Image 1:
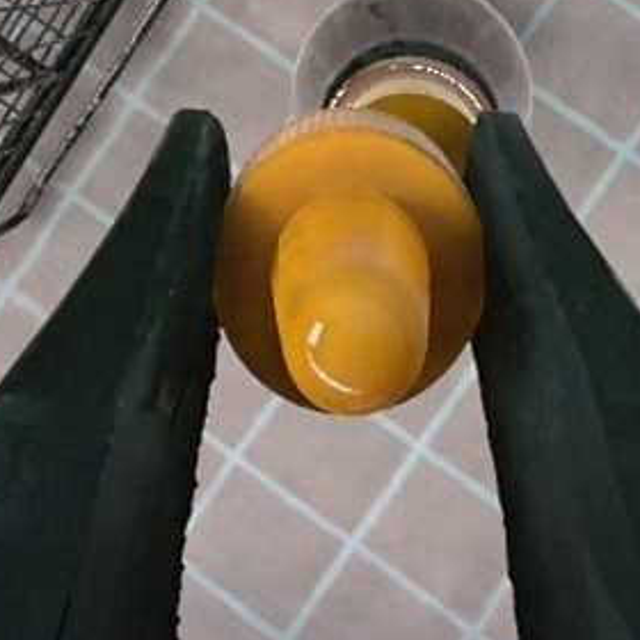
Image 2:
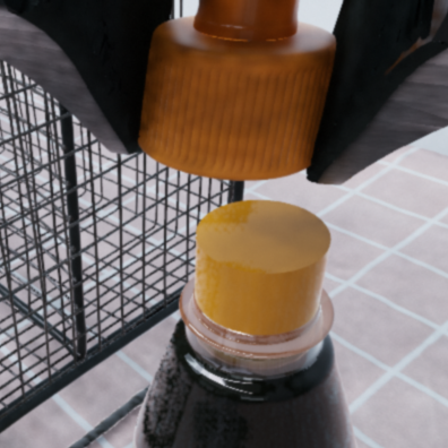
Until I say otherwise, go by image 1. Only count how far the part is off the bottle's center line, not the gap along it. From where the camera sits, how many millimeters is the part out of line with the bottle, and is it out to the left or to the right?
7.3 mm, to the left

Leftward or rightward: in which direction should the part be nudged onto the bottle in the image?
Rightward

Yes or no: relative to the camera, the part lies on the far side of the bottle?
Yes

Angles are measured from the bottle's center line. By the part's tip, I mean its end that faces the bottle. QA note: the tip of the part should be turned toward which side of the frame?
Right

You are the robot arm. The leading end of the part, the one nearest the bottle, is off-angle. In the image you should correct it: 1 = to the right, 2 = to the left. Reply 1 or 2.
1

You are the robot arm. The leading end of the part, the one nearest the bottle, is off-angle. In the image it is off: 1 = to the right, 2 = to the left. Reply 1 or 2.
2

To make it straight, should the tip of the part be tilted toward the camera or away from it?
The tip should be tilted 8° toward the camera.

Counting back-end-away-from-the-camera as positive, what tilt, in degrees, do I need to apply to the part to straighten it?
8 degrees

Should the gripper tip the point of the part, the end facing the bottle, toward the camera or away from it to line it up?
Toward the camera
